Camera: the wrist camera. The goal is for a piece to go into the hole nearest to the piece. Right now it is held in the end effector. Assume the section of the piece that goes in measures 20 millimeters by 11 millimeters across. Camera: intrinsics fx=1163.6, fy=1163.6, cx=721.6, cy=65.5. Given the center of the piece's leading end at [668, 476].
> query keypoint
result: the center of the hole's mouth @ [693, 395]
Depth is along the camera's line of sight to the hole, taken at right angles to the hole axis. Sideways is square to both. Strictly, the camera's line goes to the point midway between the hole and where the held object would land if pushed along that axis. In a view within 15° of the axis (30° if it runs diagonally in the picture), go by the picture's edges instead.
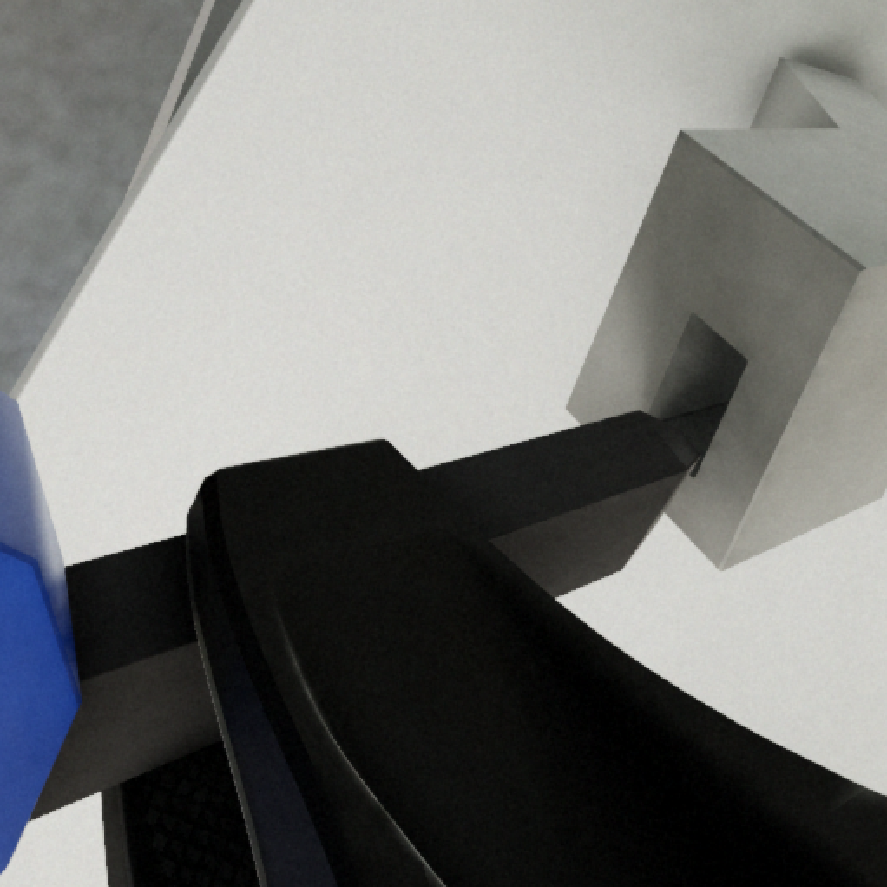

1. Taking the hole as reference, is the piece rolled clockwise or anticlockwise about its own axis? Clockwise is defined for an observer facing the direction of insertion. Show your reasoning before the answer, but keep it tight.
Across its leading end, its midline runs from [655, 460] to [681, 493]
Matched to the hole, that would run from [654, 462] to [682, 490]
So it's rolled about 8° clockwise
=> Clockwise
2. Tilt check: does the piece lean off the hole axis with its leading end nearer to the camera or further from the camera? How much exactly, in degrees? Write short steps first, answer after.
Leading end at [668, 476]
50 mm back along its center line: [363, 583]
If it were straight, that would be at [359, 582]
The difference has a component of 4.2 px nearer to the camera
At about 5.09 px/mm, that's 4.2 / 5.09 = 0.8 mm
Its tail end leans asin(0.8 / 50) = 1° that way, so its leading end points further from the camera
=> Further, 1°
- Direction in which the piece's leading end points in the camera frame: [0.63, 0.04, 0.78]
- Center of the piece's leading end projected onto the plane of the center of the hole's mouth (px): [695, 467]
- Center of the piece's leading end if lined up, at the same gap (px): [666, 402]
